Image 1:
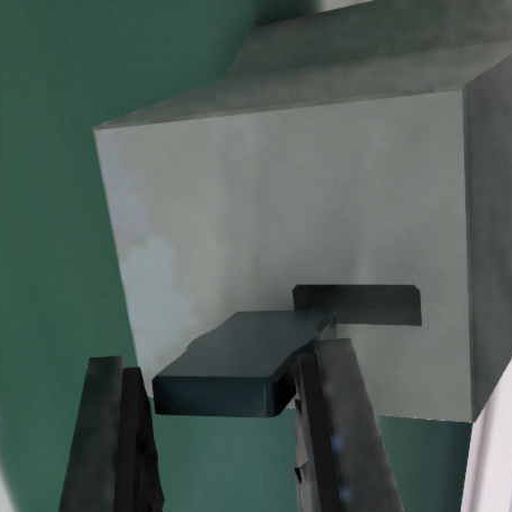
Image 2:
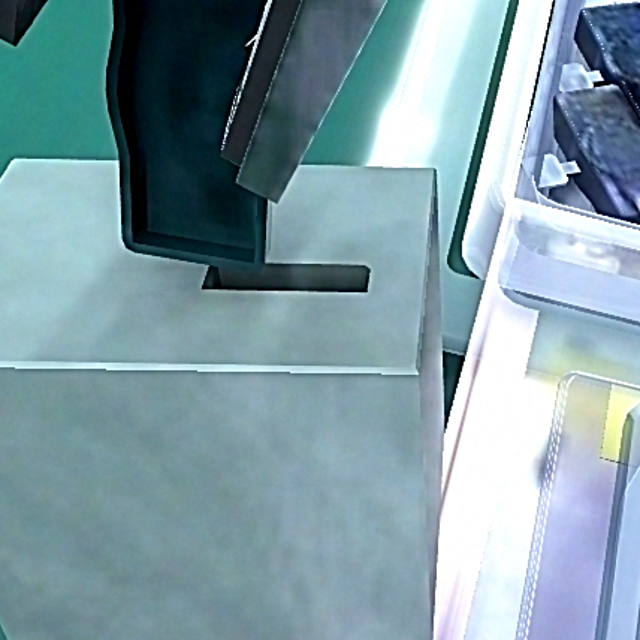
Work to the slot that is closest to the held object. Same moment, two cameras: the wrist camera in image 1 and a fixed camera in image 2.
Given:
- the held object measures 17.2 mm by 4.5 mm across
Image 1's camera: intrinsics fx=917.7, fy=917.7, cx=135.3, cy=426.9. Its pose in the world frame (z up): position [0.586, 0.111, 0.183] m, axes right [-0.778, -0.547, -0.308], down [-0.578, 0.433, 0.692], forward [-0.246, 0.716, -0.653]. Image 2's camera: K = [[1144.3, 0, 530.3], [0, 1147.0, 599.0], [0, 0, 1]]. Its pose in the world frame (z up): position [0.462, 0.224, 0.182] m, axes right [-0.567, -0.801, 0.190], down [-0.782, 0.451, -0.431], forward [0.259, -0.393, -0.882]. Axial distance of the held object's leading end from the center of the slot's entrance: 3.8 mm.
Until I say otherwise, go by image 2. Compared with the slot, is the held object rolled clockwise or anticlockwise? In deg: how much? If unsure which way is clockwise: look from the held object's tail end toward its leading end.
clockwise, 1°
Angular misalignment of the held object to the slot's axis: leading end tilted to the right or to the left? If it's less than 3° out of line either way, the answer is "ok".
left
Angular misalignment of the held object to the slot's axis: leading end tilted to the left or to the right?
left
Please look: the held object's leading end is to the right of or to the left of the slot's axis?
left
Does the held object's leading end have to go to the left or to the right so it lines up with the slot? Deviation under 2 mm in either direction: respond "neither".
right
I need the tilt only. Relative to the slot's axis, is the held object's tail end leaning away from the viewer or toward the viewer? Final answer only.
away
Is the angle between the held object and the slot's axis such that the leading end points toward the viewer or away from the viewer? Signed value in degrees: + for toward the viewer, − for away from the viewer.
+4
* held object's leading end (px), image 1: (285, 324)
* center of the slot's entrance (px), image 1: (354, 304)
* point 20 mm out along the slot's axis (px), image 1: (299, 359)
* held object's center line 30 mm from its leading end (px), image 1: (218, 389)
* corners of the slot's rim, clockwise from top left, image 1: (291, 284), (419, 284), (421, 325), (295, 322)
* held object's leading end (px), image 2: (198, 254)
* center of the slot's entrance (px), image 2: (287, 277)
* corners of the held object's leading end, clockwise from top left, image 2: (132, 233), (270, 257), (264, 274), (122, 250)
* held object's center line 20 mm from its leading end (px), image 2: (199, 63)
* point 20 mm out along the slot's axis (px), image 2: (263, 100)
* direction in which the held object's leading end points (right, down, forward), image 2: [-0.19, 0.75, 0.63]
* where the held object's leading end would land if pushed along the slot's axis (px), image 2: (204, 284)
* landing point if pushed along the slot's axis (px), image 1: (296, 315)
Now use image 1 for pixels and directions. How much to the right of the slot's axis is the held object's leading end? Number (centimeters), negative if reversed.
-0.85
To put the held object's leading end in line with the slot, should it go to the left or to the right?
right
